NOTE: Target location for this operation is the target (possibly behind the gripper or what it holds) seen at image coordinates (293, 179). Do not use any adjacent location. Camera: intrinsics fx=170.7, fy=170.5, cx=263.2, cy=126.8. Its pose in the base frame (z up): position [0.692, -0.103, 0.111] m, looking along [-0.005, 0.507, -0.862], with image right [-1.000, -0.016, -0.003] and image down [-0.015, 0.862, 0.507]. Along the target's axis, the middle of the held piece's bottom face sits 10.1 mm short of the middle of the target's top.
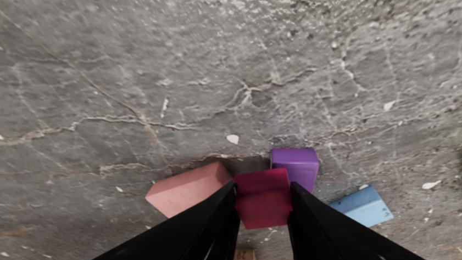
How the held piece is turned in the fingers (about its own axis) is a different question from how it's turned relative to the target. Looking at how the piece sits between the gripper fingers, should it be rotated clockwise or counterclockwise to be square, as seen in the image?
Clockwise
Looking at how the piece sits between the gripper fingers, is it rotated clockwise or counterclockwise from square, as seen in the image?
Counterclockwise
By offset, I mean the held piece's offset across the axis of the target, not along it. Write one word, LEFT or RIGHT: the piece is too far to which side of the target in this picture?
LEFT
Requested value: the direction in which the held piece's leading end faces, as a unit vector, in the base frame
[0.00, 0.03, -1.00]
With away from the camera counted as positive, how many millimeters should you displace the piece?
5.1 mm
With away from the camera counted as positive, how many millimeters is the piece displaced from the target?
-5.1 mm
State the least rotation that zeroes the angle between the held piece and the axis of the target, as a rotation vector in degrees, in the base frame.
[-2, 0, 0]
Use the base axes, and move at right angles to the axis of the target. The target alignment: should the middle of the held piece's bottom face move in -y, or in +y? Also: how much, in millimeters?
+y, 2.5 mm
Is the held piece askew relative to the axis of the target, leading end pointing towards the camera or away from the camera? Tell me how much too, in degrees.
away, 2°
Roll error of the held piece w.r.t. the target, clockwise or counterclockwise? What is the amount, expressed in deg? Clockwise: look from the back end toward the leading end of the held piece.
counterclockwise, 13°
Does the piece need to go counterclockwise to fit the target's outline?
No
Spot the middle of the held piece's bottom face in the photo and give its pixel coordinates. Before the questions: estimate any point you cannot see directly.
(265, 188)
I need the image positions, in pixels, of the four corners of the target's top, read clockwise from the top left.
(271, 162), (320, 163), (312, 194), (270, 193)
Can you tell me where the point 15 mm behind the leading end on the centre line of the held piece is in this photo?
(265, 211)
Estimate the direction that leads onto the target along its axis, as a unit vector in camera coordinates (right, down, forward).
[0.00, -0.51, 0.86]
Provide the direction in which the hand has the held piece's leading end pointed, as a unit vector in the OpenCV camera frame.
[0.00, -0.48, 0.88]
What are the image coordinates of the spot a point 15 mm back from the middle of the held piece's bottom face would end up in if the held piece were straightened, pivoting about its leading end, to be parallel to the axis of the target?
(265, 211)
